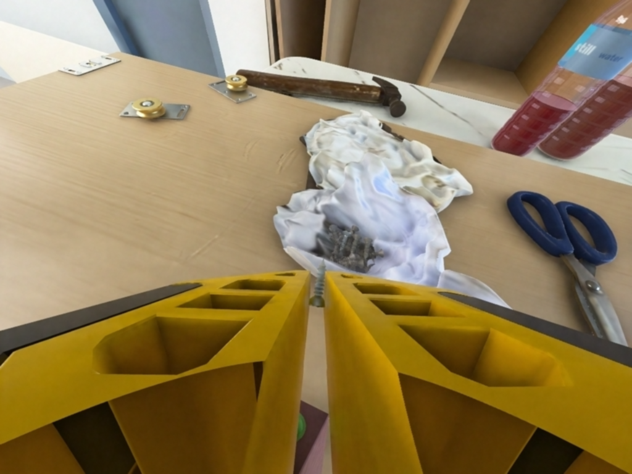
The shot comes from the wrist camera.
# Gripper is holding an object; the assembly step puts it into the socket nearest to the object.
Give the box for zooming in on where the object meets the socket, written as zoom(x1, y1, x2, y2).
zoom(170, 180, 460, 470)
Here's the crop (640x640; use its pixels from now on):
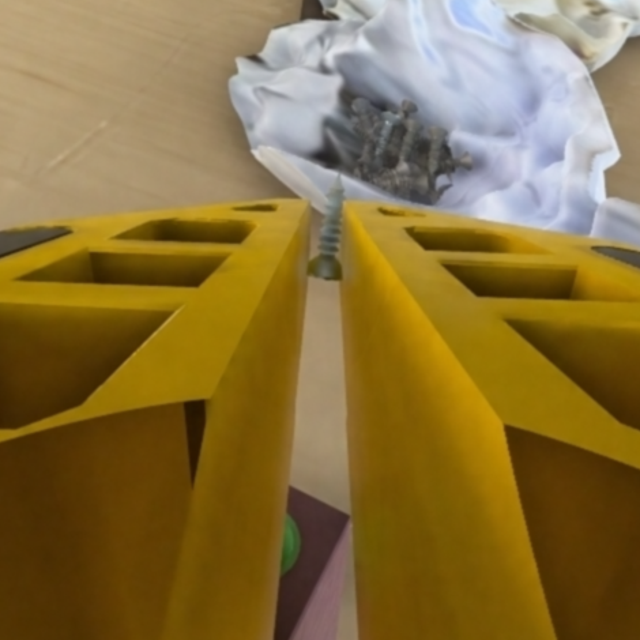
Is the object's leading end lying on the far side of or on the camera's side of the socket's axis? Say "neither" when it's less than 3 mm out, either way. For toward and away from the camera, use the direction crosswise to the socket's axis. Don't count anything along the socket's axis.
Far side
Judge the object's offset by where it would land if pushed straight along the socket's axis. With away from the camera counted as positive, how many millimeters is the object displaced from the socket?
7.3 mm
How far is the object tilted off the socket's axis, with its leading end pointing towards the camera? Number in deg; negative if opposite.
0
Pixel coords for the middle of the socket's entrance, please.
(252, 537)
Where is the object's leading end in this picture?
(323, 277)
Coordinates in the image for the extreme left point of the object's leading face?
(301, 273)
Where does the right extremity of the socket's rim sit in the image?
(293, 544)
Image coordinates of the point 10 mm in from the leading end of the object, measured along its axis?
(333, 213)
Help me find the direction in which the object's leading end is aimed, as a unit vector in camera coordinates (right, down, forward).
[-0.15, 0.99, -0.08]
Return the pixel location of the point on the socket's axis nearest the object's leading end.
(290, 286)
